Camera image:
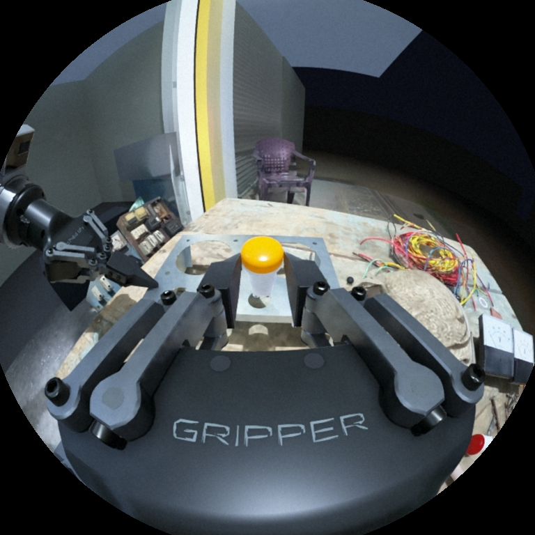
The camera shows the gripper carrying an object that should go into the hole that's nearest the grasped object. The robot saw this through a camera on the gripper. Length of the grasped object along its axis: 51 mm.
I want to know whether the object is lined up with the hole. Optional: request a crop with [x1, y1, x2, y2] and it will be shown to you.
[180, 210, 320, 350]
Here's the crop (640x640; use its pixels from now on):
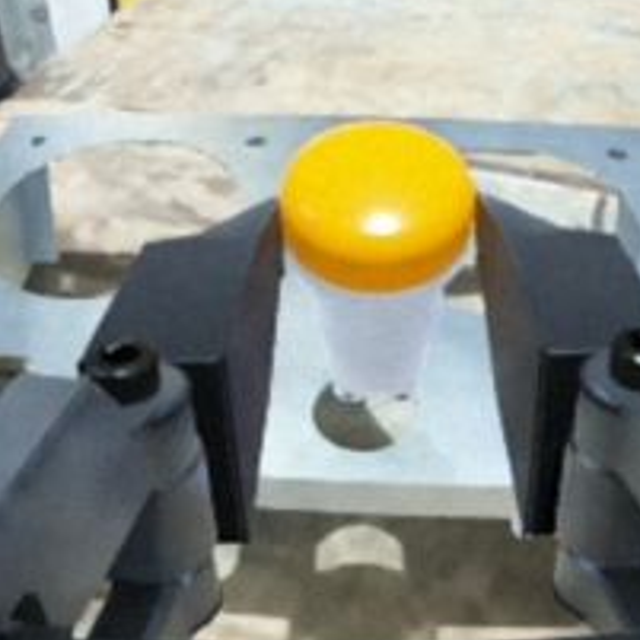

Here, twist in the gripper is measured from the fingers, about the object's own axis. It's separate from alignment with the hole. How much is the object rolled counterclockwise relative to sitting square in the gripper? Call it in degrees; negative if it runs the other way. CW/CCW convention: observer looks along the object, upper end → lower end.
-3

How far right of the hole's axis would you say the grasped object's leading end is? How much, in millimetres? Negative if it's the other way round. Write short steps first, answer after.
Lower end at (376, 378), hole at (364, 410)
Gap along the axis ≈ 20.2 mm
Pushed straight in, it lands at (377, 449)
Its miss has a component of 12.0 px right
Scale that way ≈ 5.05 px/mm
Offset = 12.0 / 5.05 = 2.4 mm
So: 2.4

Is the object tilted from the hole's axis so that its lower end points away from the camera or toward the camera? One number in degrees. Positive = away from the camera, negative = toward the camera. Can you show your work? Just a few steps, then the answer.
Lower end at (376, 378)
50 mm back along its center line: (377, 172)
If it were straight, that would be at (375, 136)
The difference has a component of 31.6 px toward the camera
At about 3.87 px/mm, that's 31.6 / 3.87 = 8.2 mm
Its upper end leans asin(8.2 / 50) = 9° that way, so its lower end points away from the camera
So: 9

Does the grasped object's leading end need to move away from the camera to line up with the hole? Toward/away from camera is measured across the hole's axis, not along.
yes

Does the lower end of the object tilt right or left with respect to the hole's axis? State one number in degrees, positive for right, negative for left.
0
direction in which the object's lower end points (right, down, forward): [-0.02, 0.66, 0.76]
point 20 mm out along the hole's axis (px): (362, 340)
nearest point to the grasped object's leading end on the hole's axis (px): (362, 339)
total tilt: 9°
